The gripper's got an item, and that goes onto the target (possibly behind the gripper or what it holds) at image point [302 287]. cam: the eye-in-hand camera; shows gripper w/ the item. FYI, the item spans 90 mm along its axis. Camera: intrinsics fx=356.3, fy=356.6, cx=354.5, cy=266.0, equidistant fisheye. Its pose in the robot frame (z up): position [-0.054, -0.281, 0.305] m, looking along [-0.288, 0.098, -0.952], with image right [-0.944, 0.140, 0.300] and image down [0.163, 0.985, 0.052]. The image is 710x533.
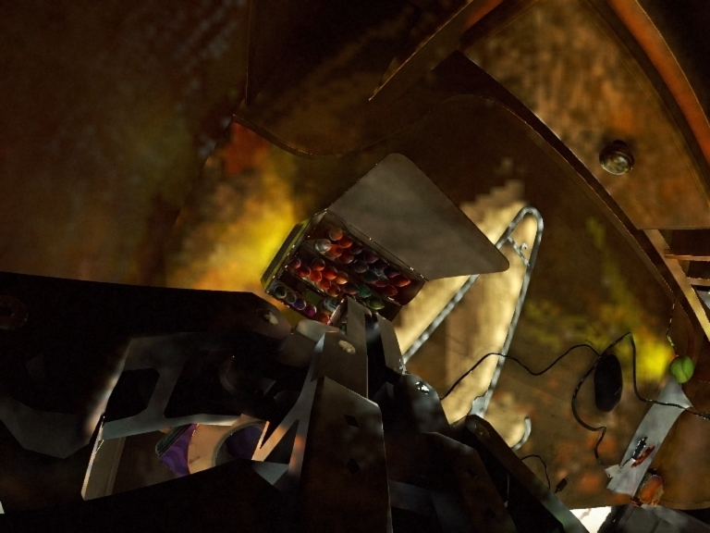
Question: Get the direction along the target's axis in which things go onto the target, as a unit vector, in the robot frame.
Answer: [0.00, 0.00, -1.00]

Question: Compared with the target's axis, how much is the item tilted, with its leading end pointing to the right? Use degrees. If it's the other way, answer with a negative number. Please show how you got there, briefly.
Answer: Leading end at x=330, y=302
50 mm back along its center line: x=345, y=309
If it were straight, that would be at x=356, y=319
The difference has a component of 10.6 px to the left
At about 2.17 px/mm, that's 10.6 / 2.17 = 4.9 mm
Its back end leans asin(4.9 / 50) = 6° that way, so its leading end points to the right
So: 6

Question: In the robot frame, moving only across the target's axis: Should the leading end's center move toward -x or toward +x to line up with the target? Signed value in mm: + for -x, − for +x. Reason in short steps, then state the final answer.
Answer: Move to the right ≈ -1.1 mm, along [-0.99, 0.15, 0.00]
Move toward the bottom of the picture ≈ 1.9 mm, along [0.15, 0.99, 0.00]
x: -1.1 × -0.99 + 1.9 × 0.15 = 1.4 mm
So: -1.4

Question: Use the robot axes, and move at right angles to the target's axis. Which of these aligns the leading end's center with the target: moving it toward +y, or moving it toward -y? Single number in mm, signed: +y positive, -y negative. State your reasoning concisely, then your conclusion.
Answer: Move to the right ≈ -1.1 mm, along [-0.99, 0.15, 0.00]
Move toward the bottom of the picture ≈ 1.9 mm, along [0.15, 0.99, 0.00]
y: -1.1 × 0.15 + 1.9 × 0.99 = 1.7 mm
So: 1.7

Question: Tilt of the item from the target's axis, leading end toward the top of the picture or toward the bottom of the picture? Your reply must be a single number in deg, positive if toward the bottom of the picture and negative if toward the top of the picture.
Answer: 5

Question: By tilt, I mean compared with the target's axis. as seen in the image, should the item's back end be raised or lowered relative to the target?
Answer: it should be lowered.

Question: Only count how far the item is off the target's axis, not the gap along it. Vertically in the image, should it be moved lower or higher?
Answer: Lower

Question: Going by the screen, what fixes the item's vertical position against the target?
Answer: Bring it lower

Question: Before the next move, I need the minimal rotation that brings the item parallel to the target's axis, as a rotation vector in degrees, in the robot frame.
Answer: [-6, -5, 0]

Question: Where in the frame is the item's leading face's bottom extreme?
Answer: x=330, y=309

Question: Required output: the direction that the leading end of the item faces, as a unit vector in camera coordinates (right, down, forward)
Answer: [-0.20, 0.04, 0.98]

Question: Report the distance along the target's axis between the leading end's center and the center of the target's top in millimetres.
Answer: Hard to tell when looking along the axis: roughly 90 to 121 mm. A look from the side would help.

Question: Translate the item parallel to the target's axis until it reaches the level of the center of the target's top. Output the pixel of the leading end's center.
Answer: x=303, y=285
